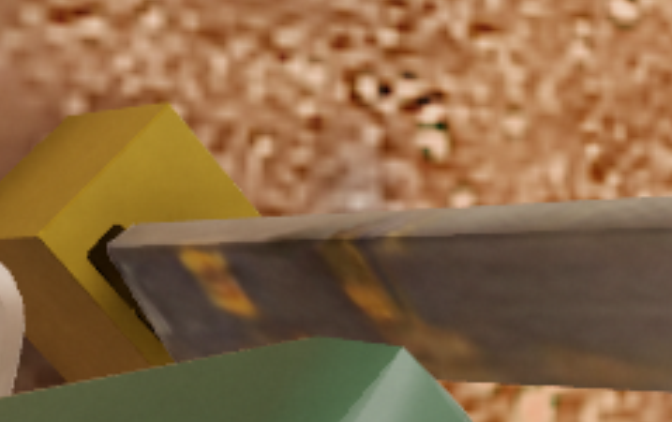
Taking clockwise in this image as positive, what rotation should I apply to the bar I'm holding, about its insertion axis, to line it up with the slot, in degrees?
-9.7°

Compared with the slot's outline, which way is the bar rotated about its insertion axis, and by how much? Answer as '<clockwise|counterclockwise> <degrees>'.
clockwise 9.7

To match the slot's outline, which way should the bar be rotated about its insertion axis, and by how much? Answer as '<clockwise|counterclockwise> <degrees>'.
counterclockwise 9.7
